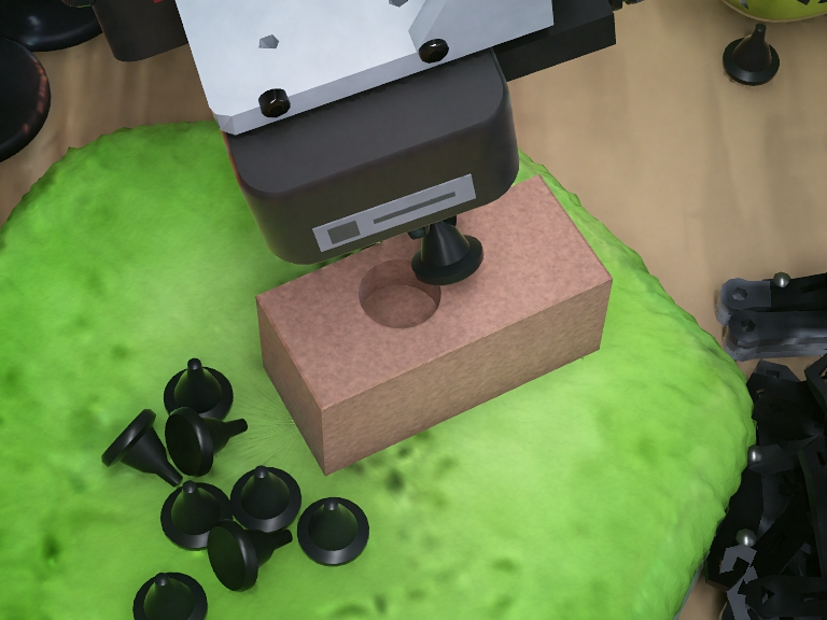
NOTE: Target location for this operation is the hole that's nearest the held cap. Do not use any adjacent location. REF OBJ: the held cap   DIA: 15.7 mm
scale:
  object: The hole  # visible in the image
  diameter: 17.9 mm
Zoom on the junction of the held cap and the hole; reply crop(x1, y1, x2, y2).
crop(280, 120, 590, 430)
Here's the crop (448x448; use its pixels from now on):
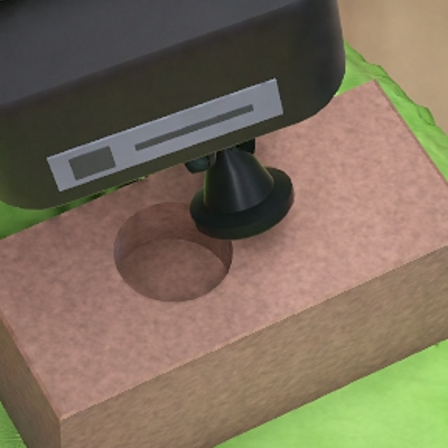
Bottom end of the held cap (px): (245, 211)
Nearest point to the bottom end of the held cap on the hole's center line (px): (173, 227)
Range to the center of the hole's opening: 39.8 cm
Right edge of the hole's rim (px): (233, 253)
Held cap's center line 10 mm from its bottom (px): (227, 157)
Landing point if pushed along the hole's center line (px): (244, 236)
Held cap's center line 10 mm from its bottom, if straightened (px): (247, 173)
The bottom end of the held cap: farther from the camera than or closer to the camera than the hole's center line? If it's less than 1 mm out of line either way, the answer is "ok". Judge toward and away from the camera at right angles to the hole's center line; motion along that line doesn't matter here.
Farther
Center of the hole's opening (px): (173, 251)
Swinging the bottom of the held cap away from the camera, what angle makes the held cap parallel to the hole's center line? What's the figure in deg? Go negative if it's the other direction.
22.2
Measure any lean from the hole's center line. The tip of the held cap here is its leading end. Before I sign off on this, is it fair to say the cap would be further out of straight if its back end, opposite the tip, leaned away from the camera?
Yes
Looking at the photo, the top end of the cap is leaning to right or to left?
left
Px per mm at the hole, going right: 6.7
